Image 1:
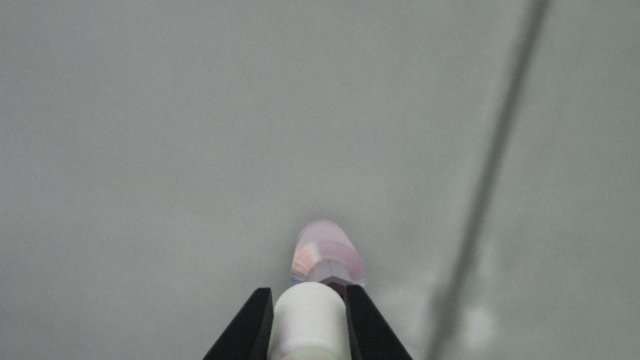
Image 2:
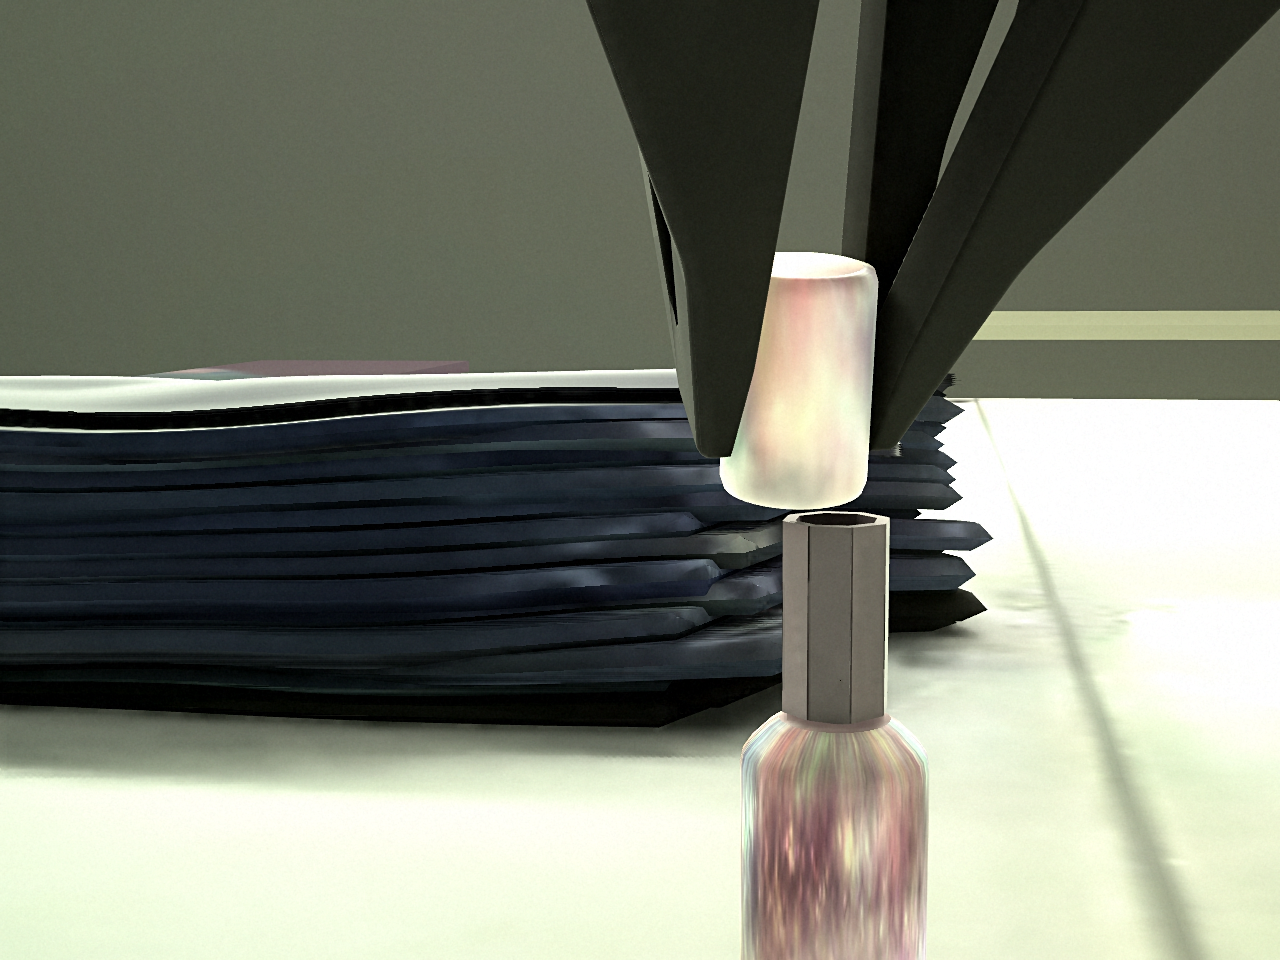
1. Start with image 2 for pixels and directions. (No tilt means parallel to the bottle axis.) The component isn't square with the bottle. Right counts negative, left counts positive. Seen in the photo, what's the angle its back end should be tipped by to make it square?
2°

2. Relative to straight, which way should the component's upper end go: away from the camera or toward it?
Its upper end should go away from the camera.

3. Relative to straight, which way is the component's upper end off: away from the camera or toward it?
Its upper end is off toward the camera.

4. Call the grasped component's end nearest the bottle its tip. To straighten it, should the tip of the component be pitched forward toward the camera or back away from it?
The tip should be pitched forward toward the camera.

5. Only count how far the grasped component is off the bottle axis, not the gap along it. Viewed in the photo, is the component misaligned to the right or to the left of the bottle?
Left

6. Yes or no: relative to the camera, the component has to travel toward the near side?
No

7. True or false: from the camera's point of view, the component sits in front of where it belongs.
True

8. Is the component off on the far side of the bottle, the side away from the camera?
No
